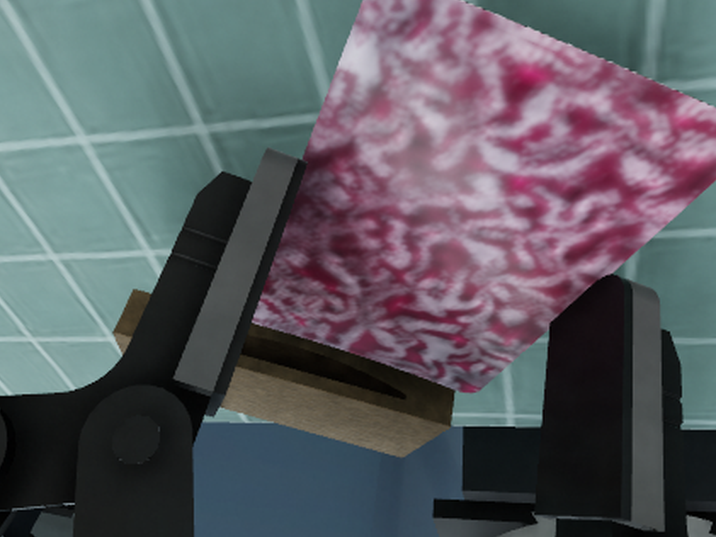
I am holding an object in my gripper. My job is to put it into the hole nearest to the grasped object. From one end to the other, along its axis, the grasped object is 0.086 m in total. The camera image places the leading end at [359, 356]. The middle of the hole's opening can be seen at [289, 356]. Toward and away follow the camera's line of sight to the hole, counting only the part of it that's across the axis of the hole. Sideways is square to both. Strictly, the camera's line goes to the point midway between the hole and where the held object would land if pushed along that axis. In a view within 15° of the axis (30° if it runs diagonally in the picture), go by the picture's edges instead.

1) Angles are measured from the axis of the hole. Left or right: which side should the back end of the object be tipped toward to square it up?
Left
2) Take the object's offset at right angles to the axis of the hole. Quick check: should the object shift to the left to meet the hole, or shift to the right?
It should shift to the left.
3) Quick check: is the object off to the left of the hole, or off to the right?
It's off to the right.
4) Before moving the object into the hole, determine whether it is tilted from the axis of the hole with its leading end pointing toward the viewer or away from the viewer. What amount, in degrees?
Toward, 12°
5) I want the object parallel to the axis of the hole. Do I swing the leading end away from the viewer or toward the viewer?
Away
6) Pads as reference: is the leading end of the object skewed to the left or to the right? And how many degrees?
0°
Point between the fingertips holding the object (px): [443, 255]
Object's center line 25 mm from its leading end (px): [401, 299]
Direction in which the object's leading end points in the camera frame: [-0.33, 0.64, 0.69]
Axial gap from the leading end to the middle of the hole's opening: 15 mm
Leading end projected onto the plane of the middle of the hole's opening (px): [348, 375]
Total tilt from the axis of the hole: 13°
